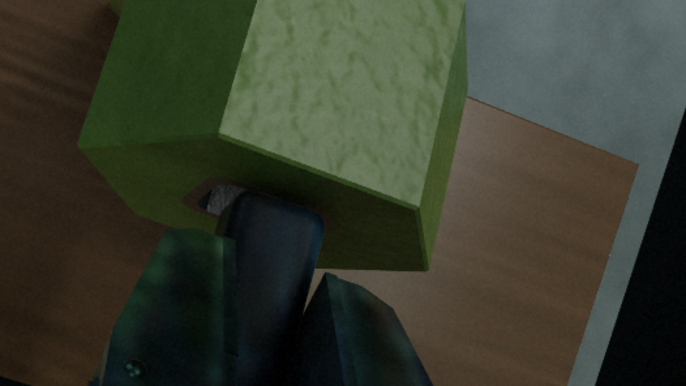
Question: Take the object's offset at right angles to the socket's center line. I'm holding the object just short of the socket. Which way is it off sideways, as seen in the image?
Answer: Right.

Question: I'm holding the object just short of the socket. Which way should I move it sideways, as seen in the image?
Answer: Left.

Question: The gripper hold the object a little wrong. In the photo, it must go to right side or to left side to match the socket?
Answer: Left side

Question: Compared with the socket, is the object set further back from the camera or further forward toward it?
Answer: Further forward

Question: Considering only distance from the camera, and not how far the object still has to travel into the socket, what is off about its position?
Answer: It is too close to the camera

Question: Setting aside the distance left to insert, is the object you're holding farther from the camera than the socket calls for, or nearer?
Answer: Nearer
